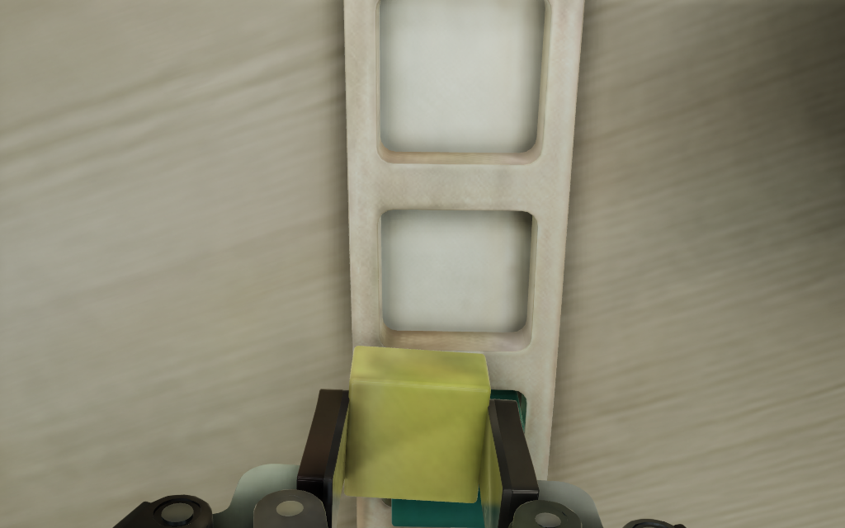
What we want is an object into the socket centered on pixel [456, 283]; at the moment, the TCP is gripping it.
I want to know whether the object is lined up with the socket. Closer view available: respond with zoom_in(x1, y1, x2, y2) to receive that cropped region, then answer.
zoom_in(150, 18, 660, 528)
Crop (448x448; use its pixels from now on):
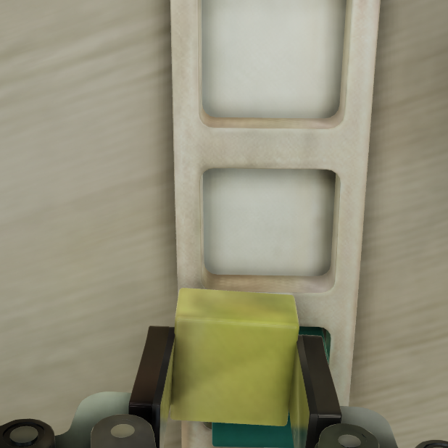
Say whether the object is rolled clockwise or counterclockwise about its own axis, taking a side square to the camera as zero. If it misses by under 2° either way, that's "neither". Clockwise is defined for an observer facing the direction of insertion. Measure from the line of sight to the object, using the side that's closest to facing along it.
Clockwise
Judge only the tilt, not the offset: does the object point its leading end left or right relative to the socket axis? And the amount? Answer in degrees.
1° left
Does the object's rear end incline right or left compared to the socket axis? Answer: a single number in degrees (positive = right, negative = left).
1
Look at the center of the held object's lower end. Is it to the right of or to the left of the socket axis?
Left
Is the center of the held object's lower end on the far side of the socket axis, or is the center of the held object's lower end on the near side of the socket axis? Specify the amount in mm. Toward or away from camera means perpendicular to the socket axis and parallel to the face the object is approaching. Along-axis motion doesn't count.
25.8 mm to the far side
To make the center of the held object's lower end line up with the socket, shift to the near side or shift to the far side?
Near side
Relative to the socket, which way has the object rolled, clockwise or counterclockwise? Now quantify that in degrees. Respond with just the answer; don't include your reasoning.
4° clockwise
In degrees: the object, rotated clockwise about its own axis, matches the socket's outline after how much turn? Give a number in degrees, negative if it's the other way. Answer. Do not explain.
-4
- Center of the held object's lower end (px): (232, 340)
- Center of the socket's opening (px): (269, 233)
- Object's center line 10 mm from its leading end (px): (232, 360)
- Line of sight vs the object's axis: 32°
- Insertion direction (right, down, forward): [0.01, -0.37, 0.93]
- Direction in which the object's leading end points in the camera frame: [-0.01, -0.38, 0.93]
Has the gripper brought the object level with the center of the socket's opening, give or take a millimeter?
No
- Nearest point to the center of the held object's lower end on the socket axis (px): (270, 256)
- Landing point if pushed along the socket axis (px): (233, 311)
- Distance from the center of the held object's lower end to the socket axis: 28.0 mm
